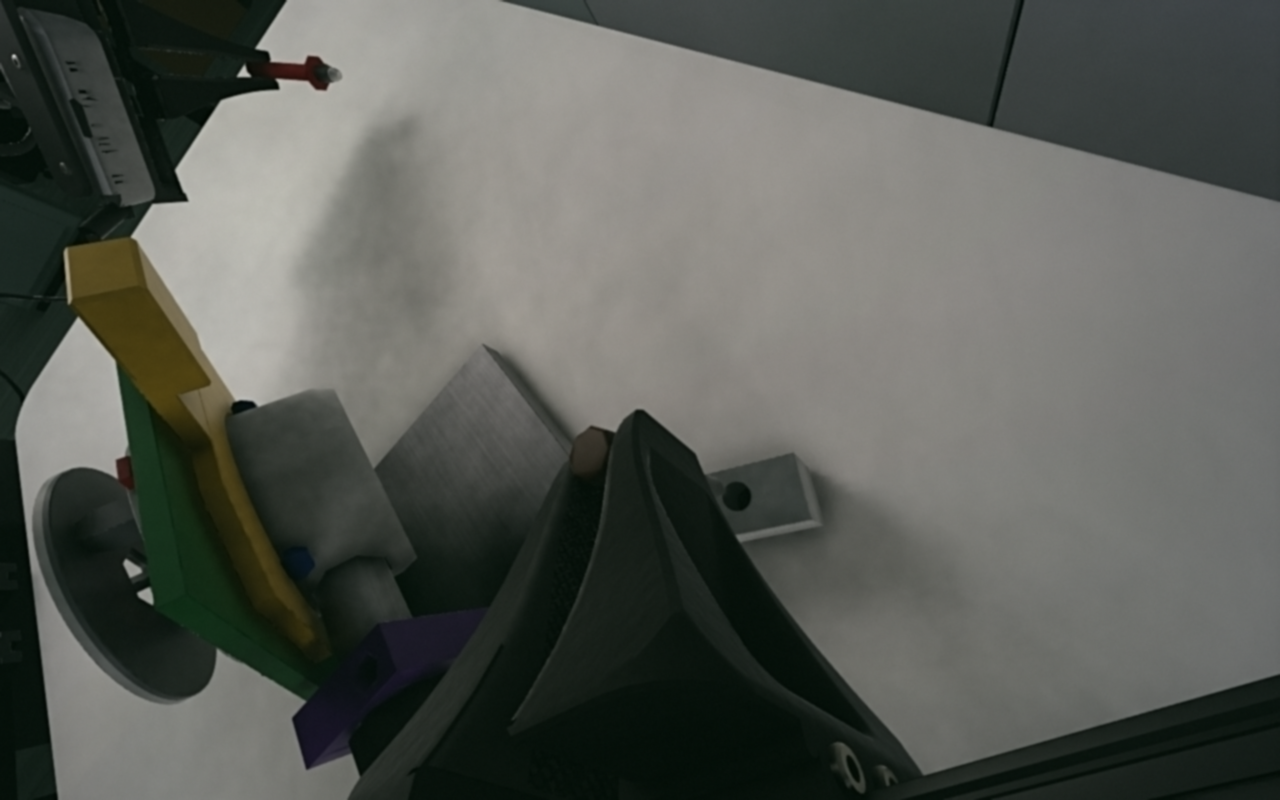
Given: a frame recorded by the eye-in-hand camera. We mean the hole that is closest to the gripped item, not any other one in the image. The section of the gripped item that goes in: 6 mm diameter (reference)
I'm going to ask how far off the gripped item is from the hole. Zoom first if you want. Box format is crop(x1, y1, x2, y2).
crop(680, 440, 780, 540)
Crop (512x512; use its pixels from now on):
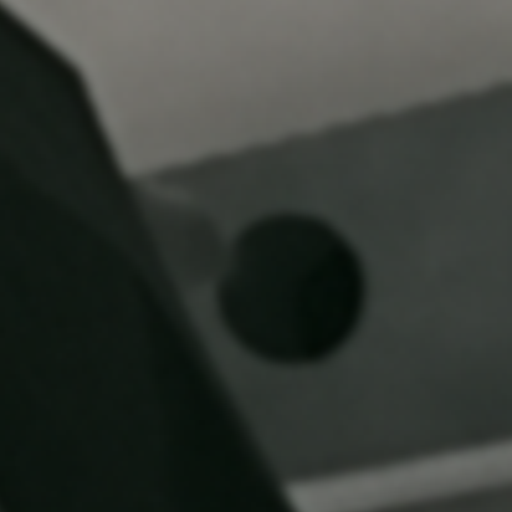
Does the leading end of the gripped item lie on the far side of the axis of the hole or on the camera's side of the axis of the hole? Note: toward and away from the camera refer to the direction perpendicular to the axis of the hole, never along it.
far side
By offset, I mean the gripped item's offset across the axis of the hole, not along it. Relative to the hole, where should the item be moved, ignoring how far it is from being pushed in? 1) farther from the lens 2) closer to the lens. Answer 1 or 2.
2
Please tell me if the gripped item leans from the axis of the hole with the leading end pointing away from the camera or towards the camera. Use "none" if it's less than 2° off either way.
towards
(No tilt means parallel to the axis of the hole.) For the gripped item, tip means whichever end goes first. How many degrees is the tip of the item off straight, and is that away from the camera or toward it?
12°, toward the camera
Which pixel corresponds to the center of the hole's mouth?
[289, 288]
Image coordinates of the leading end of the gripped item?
[220, 259]
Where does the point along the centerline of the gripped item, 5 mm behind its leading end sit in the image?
[178, 247]
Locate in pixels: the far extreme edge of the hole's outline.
[220, 262]
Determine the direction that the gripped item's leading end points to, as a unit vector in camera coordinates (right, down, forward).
[0.61, 0.27, 0.75]
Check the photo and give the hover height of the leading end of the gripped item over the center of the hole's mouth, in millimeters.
10
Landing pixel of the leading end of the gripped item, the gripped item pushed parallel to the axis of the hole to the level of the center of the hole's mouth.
[266, 276]
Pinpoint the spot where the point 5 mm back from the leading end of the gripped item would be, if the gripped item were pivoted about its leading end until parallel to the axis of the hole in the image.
[195, 249]
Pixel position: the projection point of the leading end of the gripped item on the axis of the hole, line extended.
[244, 271]
